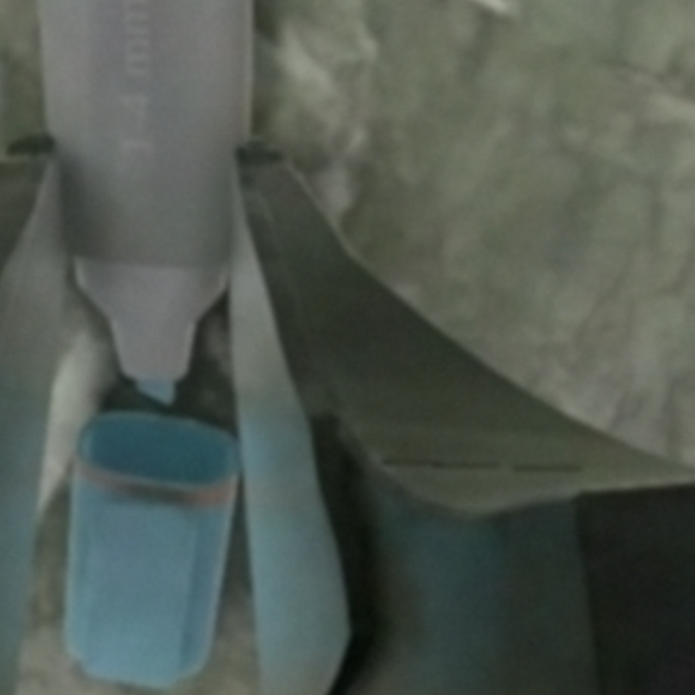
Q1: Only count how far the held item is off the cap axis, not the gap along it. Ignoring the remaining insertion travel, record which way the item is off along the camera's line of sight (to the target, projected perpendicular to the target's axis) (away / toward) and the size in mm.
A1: Toward, 2.4 mm

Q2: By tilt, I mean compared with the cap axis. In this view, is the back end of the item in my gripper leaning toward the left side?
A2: Yes

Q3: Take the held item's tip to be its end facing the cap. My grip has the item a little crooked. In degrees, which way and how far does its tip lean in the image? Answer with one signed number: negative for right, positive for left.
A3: -5°

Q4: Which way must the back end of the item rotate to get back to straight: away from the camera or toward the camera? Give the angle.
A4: Away from the camera, 5°

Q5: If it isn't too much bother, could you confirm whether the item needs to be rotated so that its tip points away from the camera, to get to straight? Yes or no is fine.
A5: No
